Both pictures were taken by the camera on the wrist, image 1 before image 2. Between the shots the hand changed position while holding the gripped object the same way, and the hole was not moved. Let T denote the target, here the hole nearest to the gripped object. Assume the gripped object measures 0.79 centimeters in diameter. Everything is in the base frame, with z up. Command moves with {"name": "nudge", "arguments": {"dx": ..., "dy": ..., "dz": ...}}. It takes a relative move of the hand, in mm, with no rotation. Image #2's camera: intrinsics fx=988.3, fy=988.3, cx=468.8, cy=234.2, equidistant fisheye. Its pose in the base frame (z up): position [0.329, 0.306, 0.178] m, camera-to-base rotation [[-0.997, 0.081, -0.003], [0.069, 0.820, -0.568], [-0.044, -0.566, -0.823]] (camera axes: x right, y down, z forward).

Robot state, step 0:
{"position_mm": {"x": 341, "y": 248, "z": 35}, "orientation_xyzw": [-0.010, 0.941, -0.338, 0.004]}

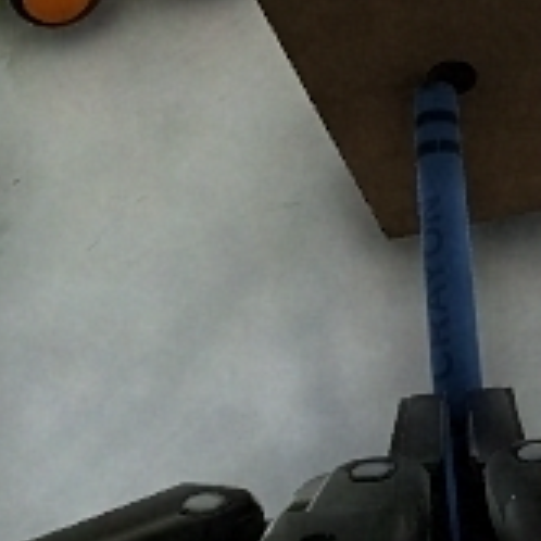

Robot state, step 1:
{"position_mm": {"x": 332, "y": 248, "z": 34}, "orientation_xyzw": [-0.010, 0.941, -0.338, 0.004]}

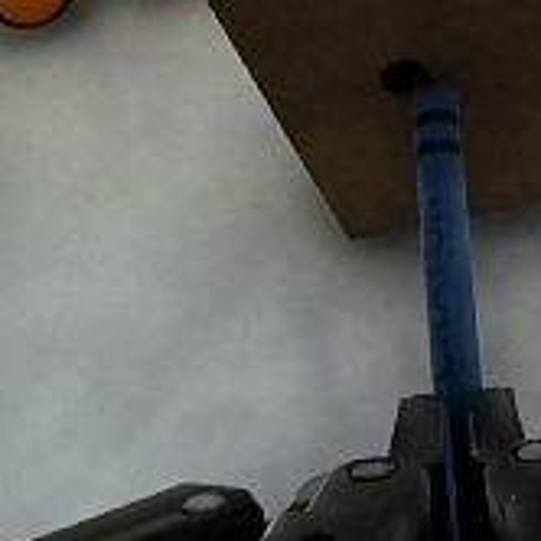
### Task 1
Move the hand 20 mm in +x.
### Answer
{"name": "nudge", "arguments": {"dx": 20, "dy": 0, "dz": 0}}

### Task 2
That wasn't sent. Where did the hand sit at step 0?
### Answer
{"x": 341, "y": 248, "z": 35}
